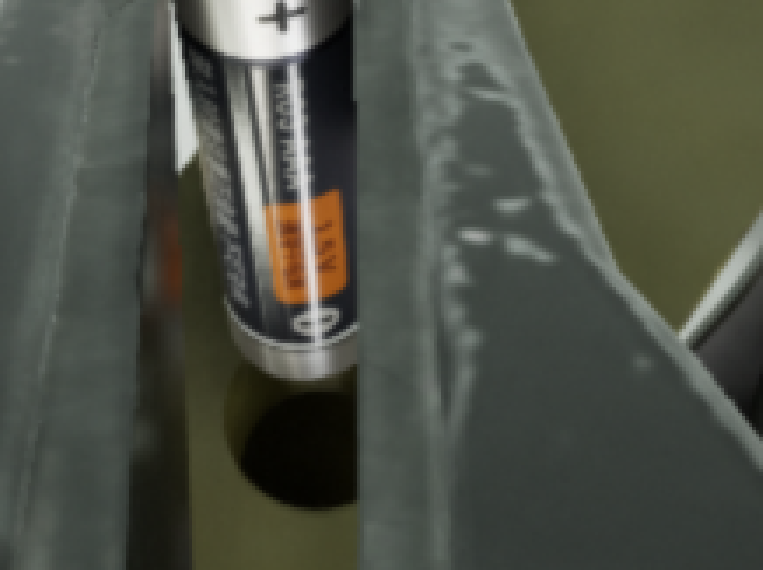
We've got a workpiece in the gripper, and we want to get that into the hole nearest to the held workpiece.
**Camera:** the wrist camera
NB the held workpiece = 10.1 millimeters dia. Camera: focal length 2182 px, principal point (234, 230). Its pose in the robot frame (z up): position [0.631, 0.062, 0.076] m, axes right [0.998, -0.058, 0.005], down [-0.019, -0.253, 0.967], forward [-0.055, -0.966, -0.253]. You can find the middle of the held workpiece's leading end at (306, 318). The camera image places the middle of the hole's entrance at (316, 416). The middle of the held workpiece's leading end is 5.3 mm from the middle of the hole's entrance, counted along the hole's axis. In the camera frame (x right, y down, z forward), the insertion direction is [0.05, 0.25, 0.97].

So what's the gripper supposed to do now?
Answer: Swing the workpiece's tail end 2° to the right and 18° toward the bottom of the picture, pivoting on its leading end. Move the workpiece 5.6 mm toward the bottom of the picture. Then guide it straight in.
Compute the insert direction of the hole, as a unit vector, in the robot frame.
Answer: [-0.01, -1.00, 0.00]
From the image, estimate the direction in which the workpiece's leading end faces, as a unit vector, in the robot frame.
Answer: [0.03, -0.95, 0.32]
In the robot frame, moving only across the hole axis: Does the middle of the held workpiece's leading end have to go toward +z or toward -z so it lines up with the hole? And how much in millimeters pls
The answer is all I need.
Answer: +z, 5.6 mm
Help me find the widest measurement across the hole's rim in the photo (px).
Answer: 187 px
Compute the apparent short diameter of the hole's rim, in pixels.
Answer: 183 px
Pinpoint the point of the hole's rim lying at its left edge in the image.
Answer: (223, 417)
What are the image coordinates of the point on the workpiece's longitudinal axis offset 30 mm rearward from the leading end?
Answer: (272, 38)
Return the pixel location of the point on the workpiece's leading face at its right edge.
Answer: (382, 316)
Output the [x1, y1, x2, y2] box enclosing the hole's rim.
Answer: [223, 325, 409, 509]
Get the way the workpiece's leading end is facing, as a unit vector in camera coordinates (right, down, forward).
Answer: [0.09, 0.54, 0.83]
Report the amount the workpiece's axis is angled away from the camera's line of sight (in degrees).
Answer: 31°
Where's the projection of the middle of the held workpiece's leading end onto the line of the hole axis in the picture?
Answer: (315, 402)
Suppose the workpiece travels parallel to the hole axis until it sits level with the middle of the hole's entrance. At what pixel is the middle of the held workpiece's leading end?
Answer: (307, 335)
